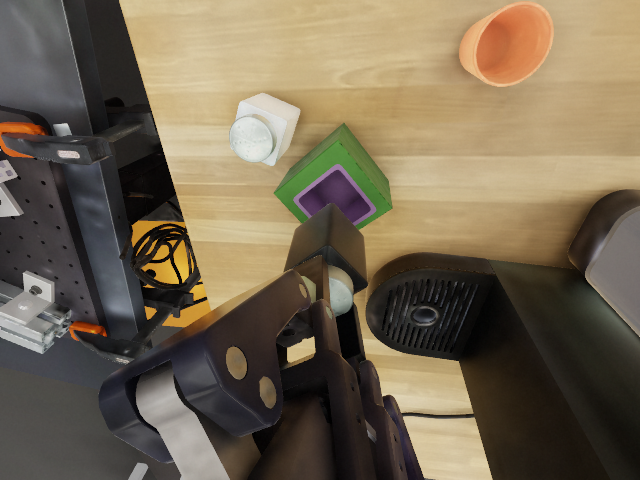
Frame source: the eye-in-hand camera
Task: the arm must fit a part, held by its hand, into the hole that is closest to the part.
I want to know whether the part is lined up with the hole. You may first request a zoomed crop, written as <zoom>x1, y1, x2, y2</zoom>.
<zoom>250, 110, 400, 260</zoom>
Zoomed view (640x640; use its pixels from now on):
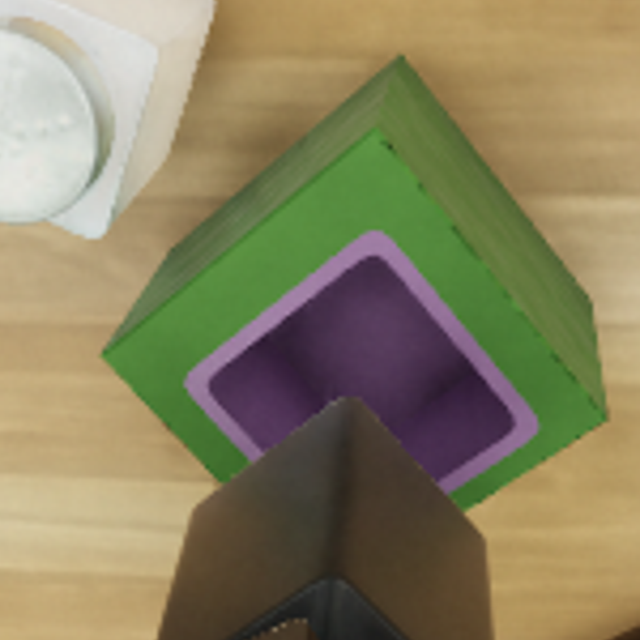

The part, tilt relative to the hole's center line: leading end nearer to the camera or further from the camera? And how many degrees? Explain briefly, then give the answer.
If it were straight, the part would be seen about 31° from end-on
It's seen about 32° from end-on
Its rear end leans 32 - 31 = 1° further from the camera, so its leading end points nearer to the camera
=> Nearer, 1°

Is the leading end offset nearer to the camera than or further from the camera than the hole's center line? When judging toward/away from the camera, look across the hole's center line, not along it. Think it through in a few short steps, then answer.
Leading end at x=338, y=525, hole at x=359, y=404
Gap along the axis ≈ 27.7 mm
Pushed straight in, it lands at x=355, y=447
Its miss has a component of 42.8 px further from the camera
Scale that way ≈ 5.09 px/mm
Offset = 42.8 / 5.09 = 8.4 mm
=> Further

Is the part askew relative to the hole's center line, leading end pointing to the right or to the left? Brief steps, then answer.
Leading end at x=338, y=525
30 mm back along its center line: x=328, y=636
If it were straight, that would be at x=315, y=631
The difference has a component of 14.1 px to the right
At about 7.06 px/mm, that's 14.1 / 7.06 = 2.0 mm
Its rear end leans asin(2.0 / 30) = 4° that way, so its leading end points to the left
=> Left
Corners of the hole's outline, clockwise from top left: x=199, y=384, x=375, y=247, x=523, y=425, x=346, y=543
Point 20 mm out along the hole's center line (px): x=348, y=457
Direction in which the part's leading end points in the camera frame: [0.07, -0.54, 0.84]
